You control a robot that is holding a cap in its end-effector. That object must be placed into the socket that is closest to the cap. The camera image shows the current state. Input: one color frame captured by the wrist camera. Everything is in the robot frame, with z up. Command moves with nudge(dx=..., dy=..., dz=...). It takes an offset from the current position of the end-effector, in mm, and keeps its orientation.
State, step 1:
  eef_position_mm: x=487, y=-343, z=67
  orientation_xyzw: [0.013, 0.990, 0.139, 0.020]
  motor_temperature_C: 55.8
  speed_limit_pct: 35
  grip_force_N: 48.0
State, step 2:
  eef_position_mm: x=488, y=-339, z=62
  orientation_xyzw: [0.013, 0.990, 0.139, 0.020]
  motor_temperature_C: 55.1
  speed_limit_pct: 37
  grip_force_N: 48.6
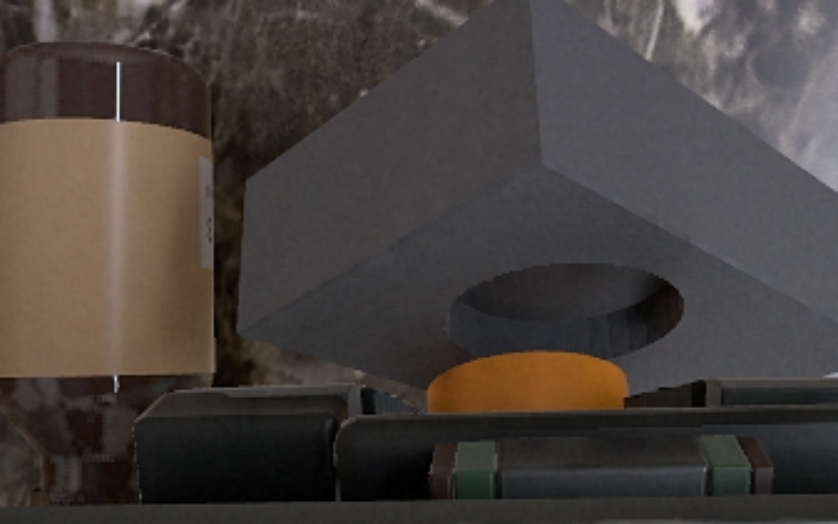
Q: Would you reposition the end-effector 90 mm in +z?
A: nudge(dx=0, dy=0, dz=90)
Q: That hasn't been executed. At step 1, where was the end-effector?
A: x=487, y=-343, z=67
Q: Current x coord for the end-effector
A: 488
